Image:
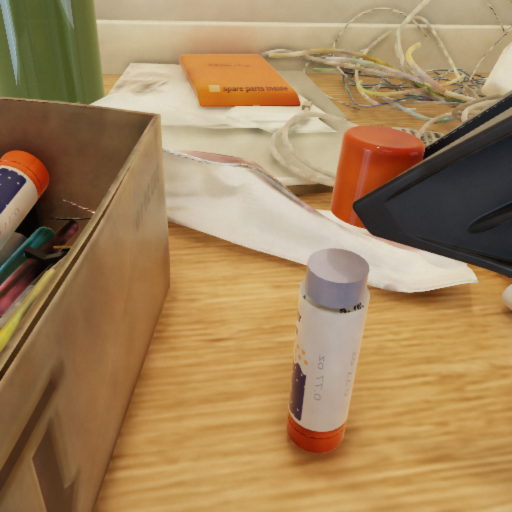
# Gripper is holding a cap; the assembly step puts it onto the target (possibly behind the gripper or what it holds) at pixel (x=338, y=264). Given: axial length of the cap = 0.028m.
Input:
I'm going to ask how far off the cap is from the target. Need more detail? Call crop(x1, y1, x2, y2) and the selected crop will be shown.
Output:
crop(200, 60, 450, 310)
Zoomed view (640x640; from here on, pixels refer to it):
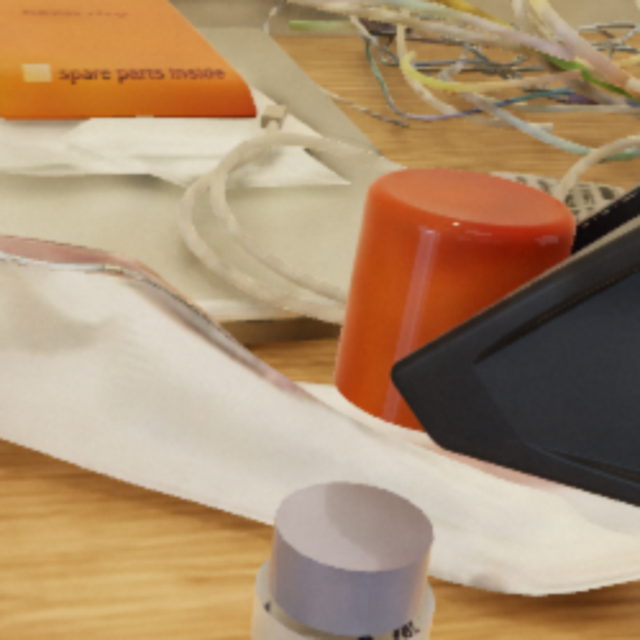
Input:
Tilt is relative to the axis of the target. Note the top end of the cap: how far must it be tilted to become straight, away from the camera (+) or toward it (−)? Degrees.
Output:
-5°
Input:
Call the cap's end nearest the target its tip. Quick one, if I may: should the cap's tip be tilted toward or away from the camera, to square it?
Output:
Away
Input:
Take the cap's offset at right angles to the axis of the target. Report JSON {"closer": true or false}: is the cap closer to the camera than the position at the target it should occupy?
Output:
{"closer": false}
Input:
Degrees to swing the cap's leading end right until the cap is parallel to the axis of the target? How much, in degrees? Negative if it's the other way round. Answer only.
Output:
2
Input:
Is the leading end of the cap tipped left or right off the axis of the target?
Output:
Left
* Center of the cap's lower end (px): [431, 393]
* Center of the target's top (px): [354, 524]
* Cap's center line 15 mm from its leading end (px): [454, 288]
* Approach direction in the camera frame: [-0.05, 0.83, 0.55]
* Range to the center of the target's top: 20.6 cm
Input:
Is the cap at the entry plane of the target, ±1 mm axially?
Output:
No
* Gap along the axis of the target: 17.6 mm
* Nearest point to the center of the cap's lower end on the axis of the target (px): [371, 413]
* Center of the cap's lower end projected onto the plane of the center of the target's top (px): [412, 502]
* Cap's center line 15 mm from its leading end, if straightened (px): [449, 292]
